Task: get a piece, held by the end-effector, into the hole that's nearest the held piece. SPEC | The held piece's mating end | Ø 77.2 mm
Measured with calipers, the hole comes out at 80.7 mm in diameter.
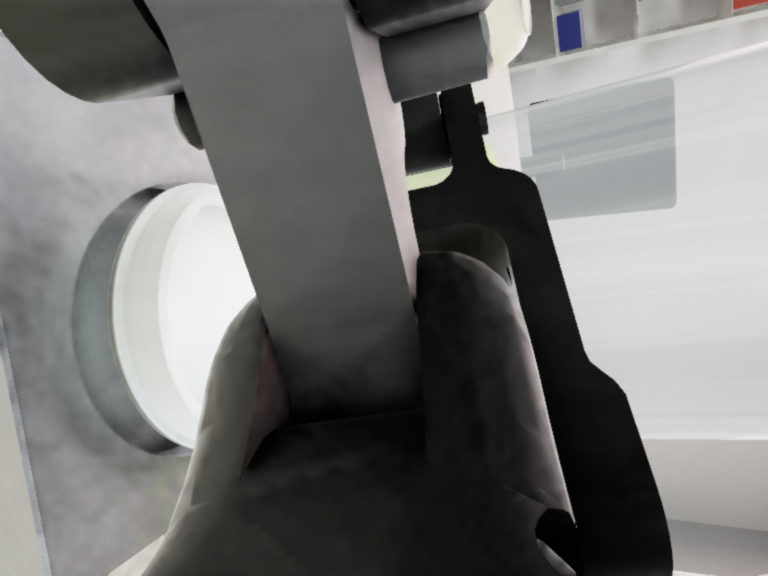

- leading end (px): [217, 314]
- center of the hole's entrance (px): [199, 317]
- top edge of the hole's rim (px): [197, 185]
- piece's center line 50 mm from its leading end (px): [371, 300]
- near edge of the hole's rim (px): [70, 321]
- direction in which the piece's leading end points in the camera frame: [-0.93, 0.10, 0.36]
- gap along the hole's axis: 6.4 mm
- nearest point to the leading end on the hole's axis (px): [216, 316]
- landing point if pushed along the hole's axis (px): [201, 315]
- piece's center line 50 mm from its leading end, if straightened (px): [366, 309]
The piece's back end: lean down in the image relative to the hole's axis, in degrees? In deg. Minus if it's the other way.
-3
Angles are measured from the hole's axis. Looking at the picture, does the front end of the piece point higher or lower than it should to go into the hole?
lower
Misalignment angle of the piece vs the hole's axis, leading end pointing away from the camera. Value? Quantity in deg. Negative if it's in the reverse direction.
-4
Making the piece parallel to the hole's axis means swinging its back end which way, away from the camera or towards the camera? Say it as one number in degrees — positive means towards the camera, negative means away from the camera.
4
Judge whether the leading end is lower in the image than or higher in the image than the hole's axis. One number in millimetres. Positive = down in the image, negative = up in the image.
-0.6
